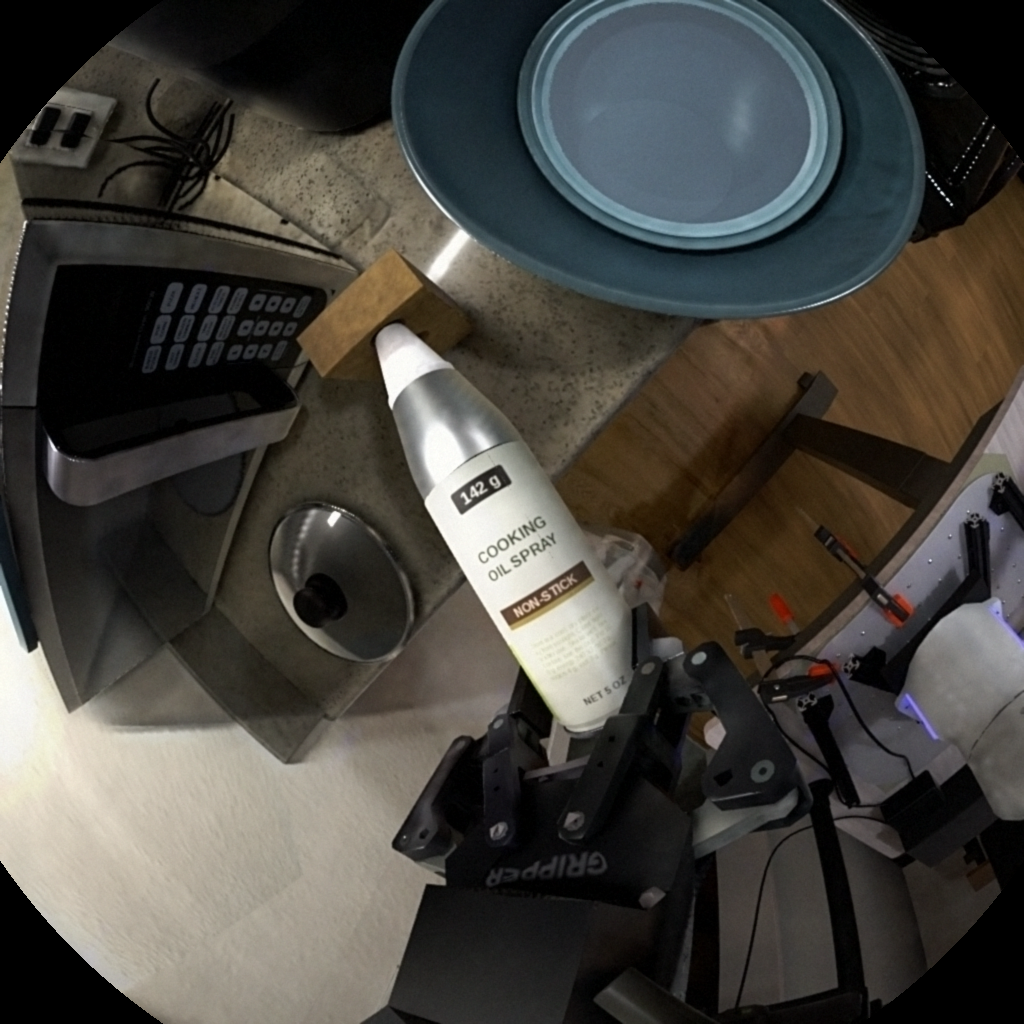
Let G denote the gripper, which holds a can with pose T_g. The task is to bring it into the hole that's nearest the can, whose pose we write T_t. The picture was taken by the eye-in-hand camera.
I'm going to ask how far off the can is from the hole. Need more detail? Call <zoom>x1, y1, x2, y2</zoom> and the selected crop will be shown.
<zoom>280, 260, 470, 450</zoom>
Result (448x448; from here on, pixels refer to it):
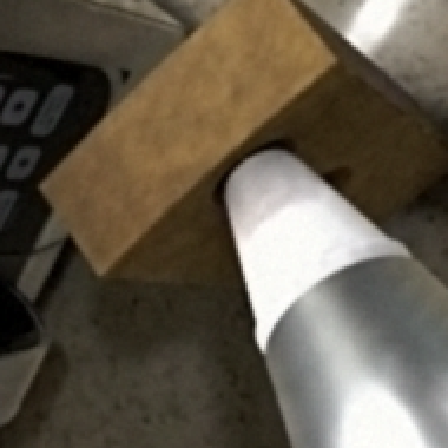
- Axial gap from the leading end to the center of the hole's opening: 2.7 mm
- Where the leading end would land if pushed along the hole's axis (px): (251, 163)
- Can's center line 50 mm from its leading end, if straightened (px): (385, 343)
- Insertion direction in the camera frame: [-0.59, -0.80, -0.13]
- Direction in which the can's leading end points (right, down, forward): [-0.52, -0.84, 0.14]
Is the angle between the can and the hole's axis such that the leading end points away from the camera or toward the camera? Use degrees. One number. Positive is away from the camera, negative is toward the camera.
+15.7
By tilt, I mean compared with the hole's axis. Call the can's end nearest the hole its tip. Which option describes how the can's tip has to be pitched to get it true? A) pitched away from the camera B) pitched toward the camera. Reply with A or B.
B
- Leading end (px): (257, 172)
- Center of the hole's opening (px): (254, 172)
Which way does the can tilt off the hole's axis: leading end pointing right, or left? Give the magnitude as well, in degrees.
Right, 4.5 deg
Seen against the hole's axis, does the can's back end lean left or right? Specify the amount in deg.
Left, 4.5 deg
